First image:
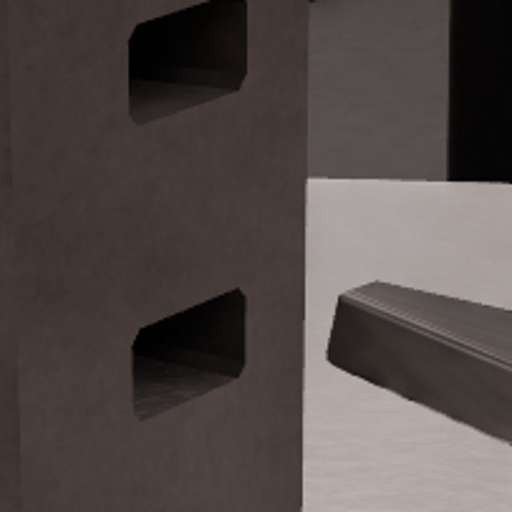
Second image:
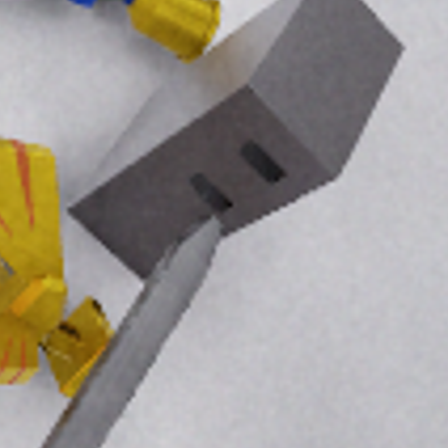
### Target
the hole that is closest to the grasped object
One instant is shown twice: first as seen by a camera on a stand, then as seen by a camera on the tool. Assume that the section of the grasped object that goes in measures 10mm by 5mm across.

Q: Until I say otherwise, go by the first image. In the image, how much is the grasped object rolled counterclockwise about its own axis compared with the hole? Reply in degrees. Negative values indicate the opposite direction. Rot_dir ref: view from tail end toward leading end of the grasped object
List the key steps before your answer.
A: Across its leading end, its midline runs from (335, 357) to (352, 281)
Matched to the hole, that would run from (337, 356) to (350, 282)
So it's rolled about 6° clockwise
Answer: -6

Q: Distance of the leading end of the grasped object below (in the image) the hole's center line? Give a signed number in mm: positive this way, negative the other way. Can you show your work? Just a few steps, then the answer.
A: Leading end at (344, 320), hole at (190, 354)
Gap along the axis ≈ 8.2 mm
Pushed straight in, it lands at (223, 296)
Its miss has a component of 63.9 px up in the image
Scale that way ≈ 15.7 px/mm
Offset = 63.9 / 15.7 = 4.1 mm
Answer: -4.1

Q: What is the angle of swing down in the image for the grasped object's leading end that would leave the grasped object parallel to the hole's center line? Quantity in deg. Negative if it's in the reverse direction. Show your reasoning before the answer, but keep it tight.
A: Leading end at (344, 320)
10 mm back along its center line: (509, 372)
If it were straight, that would be at (508, 352)
The difference has a component of 19.1 px down in the image
At about 17.53 px/mm, that's 19.1 / 17.53 = 1.1 mm
Its tail end leans asin(1.1 / 10) = 6° that way, so its leading end points up in the image
Answer: +6

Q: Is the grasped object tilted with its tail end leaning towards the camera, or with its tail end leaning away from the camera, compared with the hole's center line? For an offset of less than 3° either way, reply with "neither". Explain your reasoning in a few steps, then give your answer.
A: If it were straight, the grasped object would be seen about 59° from end-on
It's seen about 65° from end-on
Its tail end leans 65 - 59 = 6° away from the camera, so its leading end points towards the camera
Answer: away

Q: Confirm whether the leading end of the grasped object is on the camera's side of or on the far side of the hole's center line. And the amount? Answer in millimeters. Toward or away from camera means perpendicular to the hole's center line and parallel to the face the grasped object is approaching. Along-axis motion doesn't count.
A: 1.9 mm to the far side

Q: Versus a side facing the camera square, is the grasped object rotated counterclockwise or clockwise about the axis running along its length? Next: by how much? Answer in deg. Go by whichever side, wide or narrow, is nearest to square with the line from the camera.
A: 20° counterclockwise
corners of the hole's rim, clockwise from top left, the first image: (131, 332), (246, 284), (245, 375), (133, 425)
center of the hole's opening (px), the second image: (209, 193)
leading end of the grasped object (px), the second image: (213, 221)
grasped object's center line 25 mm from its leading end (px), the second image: (161, 303)
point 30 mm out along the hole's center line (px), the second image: (154, 280)
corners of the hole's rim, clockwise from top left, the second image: (184, 181), (200, 171), (234, 205), (218, 214)
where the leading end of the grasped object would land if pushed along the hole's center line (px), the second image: (227, 198)

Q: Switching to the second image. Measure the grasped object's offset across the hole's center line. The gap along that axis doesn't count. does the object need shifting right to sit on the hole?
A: no

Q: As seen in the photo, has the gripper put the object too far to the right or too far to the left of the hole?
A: It has put it too far to the right.
